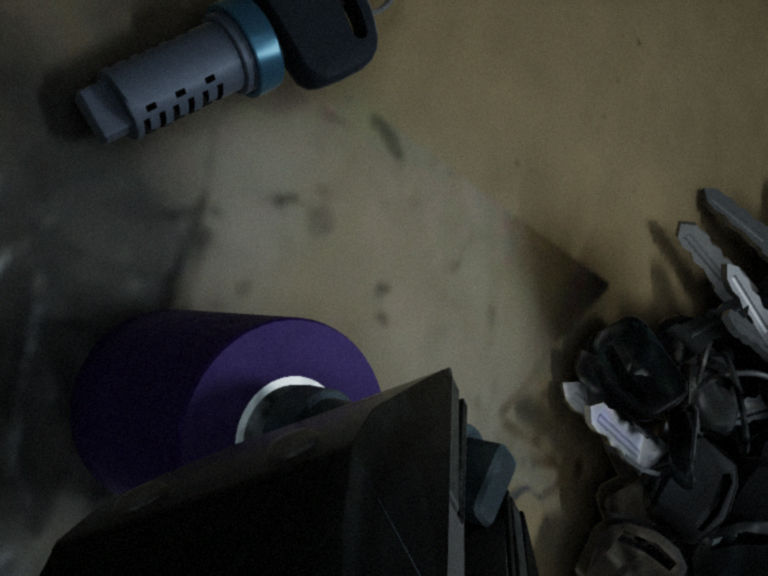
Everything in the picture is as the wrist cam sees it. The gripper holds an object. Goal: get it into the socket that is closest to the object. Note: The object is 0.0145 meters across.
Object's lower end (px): (297, 438)
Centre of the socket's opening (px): (291, 439)
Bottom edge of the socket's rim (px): (276, 493)
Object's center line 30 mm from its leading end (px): (490, 484)
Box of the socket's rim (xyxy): [243, 384, 336, 493]
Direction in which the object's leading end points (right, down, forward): [-0.79, -0.07, 0.61]
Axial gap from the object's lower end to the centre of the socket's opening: 6.5 mm
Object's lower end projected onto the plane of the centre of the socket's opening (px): (273, 431)
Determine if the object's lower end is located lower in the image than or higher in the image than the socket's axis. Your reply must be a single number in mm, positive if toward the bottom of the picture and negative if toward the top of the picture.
-0.3
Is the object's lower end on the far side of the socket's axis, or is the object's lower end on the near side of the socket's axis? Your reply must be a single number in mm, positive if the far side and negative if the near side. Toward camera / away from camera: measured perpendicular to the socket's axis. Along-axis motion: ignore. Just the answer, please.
-3.3
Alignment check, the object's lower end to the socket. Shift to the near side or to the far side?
Far side
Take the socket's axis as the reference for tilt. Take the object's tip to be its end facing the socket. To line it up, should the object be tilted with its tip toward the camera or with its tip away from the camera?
Tilt it 15° with its tip away from the camera.
